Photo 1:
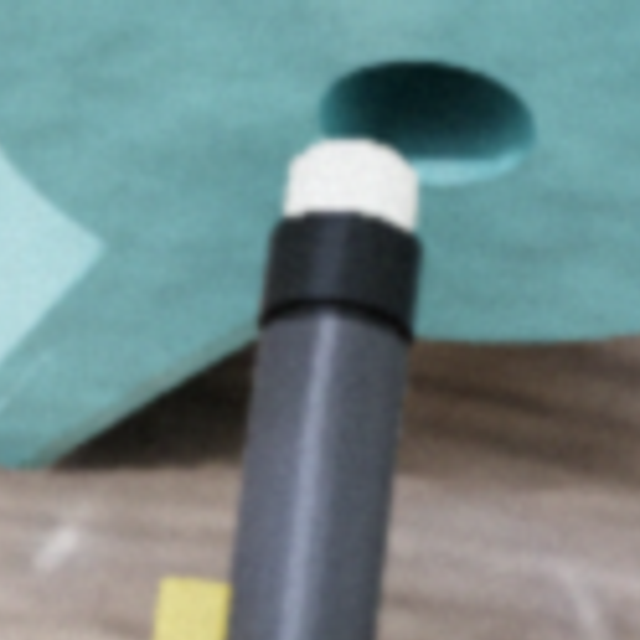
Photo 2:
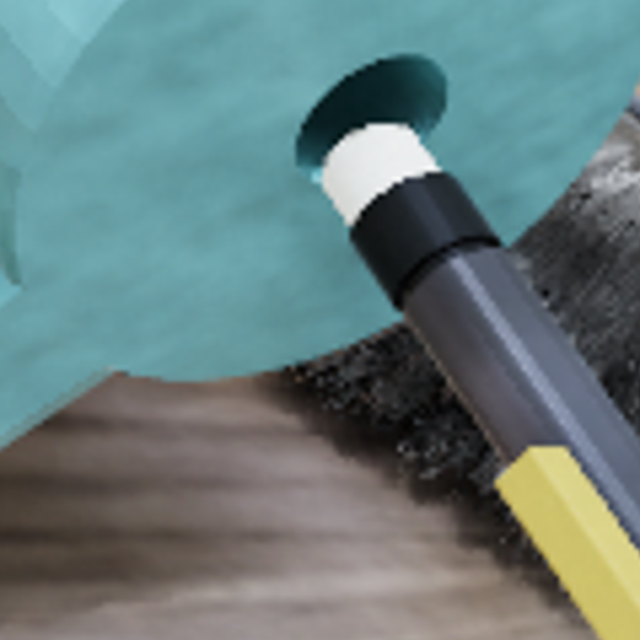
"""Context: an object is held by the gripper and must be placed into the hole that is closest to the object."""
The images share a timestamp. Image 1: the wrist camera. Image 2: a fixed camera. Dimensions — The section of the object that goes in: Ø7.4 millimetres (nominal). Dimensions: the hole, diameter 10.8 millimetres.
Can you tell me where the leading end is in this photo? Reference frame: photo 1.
(356, 163)
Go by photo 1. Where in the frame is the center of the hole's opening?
(426, 125)
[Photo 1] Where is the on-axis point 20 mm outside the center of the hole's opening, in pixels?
(388, 450)
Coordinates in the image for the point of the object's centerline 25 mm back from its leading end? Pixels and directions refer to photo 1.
(301, 614)
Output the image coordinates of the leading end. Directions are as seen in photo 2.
(362, 151)
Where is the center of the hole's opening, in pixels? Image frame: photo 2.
(373, 121)
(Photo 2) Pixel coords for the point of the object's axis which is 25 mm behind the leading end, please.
(585, 471)
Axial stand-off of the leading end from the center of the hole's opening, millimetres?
3.0 mm
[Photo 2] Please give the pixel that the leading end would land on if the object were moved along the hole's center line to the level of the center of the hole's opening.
(334, 119)
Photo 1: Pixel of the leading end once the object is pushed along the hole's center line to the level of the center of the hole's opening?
(362, 119)
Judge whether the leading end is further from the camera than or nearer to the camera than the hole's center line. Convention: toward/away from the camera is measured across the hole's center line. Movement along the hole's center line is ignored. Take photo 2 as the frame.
Nearer
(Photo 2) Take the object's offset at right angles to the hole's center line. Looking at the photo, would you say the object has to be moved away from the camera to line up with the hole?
Yes
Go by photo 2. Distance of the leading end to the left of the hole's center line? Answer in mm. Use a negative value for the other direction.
+1.7
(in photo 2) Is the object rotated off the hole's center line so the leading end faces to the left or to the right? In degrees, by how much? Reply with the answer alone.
Right, 5°
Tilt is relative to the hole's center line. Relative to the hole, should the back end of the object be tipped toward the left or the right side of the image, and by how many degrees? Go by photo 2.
Toward the right side, 5 degrees
